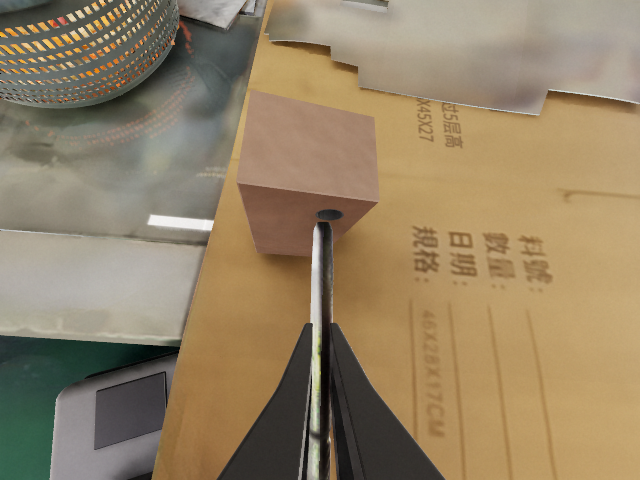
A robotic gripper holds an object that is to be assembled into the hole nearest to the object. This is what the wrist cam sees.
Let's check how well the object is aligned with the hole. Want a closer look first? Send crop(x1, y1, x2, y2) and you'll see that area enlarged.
crop(290, 200, 390, 300)
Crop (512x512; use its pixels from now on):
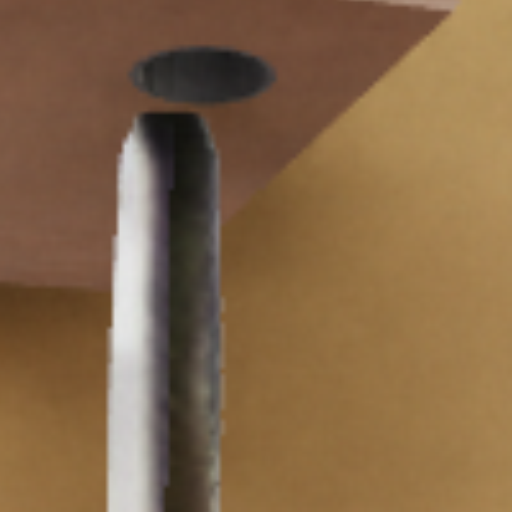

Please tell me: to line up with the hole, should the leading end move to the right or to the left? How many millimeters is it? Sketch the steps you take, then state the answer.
Leading end at [170, 111], hole at [202, 77]
Gap along the axis ≈ 1.3 mm
Pushed straight in, it lands at [171, 97]
Its miss has a component of 31.4 px to the left
Scale that way ≈ 11.86 px/mm
Offset = 31.4 / 11.86 = 2.6 mm
Final answer: Right, 2.6 mm

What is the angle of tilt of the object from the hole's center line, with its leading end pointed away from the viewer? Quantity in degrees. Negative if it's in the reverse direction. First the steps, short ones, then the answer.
If it were straight, the object would be seen about 68° from end-on
It's seen about 79° from end-on
Its rear end leans 79 - 68 = 11° away from the viewer, so its leading end points toward the viewer
Final answer: -11

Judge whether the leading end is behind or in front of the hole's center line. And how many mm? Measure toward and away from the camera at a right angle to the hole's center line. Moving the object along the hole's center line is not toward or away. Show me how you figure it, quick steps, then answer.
Leading end at [170, 111], hole at [202, 77]
Gap along the axis ≈ 1.3 mm
Pushed straight in, it lands at [171, 97]
Its miss has a component of 20.3 px away from the viewer
Scale that way ≈ 4.68 px/mm
Offset = 20.3 / 4.68 = 4.3 mm
Final answer: Behind, 4.3 mm
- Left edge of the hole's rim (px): [136, 76]
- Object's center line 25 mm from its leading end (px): [165, 406]
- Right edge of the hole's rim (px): [269, 78]
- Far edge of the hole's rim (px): [201, 103]
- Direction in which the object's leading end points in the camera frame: [0.02, -0.99, 0.10]
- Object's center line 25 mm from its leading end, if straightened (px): [164, 405]
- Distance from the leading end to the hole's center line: 5.1 mm
